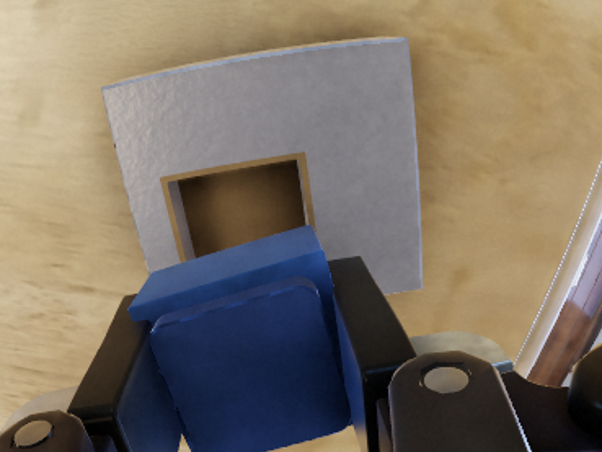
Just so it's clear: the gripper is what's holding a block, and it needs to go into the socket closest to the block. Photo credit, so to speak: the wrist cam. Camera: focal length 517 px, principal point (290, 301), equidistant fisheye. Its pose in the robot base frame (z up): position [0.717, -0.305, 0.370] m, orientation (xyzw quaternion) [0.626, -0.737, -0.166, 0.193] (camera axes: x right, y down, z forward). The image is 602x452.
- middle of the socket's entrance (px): (244, 231)
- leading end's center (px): (254, 323)
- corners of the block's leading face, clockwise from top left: (150, 272), (311, 223), (351, 369), (205, 409)
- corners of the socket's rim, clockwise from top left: (166, 182), (299, 158), (316, 278), (195, 298)
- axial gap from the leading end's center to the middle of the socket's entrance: 38 mm
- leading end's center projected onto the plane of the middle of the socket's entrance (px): (252, 246)
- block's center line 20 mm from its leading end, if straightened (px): (256, 387)
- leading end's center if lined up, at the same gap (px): (243, 305)
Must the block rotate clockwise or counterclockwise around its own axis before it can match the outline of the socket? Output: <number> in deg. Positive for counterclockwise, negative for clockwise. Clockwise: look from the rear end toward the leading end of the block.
-7
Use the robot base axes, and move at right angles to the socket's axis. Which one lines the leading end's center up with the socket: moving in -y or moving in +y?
+y
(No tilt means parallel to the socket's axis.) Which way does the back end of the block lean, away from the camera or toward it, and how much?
Toward the camera, 9 degrees.
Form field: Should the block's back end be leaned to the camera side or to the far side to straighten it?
The back end should be leaned 9° to the far side.
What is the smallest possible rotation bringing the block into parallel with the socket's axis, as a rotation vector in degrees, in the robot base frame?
[0, -9, 0]
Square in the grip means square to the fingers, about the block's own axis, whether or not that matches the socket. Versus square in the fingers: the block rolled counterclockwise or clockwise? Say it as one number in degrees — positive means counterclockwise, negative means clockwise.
7
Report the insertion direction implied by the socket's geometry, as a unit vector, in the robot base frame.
[0.00, 0.00, -1.00]
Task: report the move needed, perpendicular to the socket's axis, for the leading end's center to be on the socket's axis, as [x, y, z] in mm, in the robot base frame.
[4.4, 1.3, 0.0]
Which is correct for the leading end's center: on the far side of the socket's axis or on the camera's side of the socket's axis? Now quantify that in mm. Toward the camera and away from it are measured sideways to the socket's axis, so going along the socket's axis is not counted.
far side, 4 mm
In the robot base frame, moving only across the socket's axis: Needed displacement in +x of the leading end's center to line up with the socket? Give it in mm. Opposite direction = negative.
4
